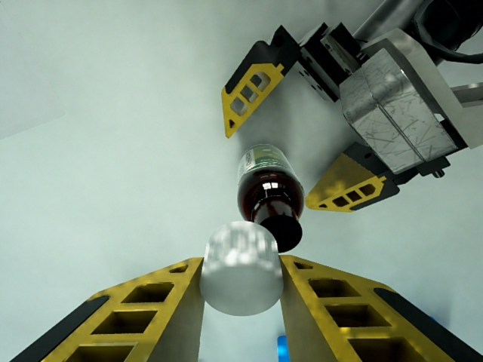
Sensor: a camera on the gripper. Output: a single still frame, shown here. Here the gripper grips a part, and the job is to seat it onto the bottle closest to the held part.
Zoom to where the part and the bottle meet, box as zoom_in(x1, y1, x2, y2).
zoom_in(140, 90, 380, 330)
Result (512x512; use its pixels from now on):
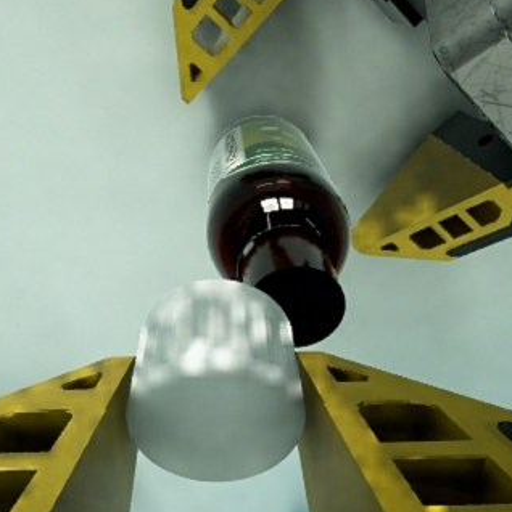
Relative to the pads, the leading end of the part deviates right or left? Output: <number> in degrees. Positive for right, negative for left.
+1
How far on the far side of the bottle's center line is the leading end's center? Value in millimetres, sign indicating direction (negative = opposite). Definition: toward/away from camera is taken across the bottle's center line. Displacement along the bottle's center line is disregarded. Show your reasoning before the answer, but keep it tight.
Leading end at (216, 341), bottle at (295, 308)
Gap along the axis ≈ 25.4 mm
Pushed straight on, it lands at (216, 271)
Its miss has a component of 45.7 px toward the camera
Scale that way ≈ 3.32 px/mm
Offset = 45.7 / 3.32 = 13.8 mm
Answer: -13.8
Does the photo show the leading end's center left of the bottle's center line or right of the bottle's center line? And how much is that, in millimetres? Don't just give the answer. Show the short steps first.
Leading end at (216, 341), bottle at (295, 308)
Gap along the axis ≈ 25.4 mm
Pushed straight on, it lands at (216, 271)
Its miss has a component of 73.4 px left
Scale that way ≈ 3.98 px/mm
Offset = 73.4 / 3.98 = 18.4 mm
Answer: Left, 18.4 mm
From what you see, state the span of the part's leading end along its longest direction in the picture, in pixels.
150 px
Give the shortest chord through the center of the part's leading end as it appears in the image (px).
116 px
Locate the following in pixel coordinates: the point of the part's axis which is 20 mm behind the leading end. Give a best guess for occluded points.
(215, 428)
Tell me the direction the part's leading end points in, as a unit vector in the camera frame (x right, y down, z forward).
[0.01, -0.42, 0.91]
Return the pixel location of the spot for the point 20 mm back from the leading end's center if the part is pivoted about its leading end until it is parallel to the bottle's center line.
(215, 425)
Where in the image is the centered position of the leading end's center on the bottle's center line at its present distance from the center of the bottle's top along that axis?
(313, 383)
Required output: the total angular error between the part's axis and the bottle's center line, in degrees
2 degrees
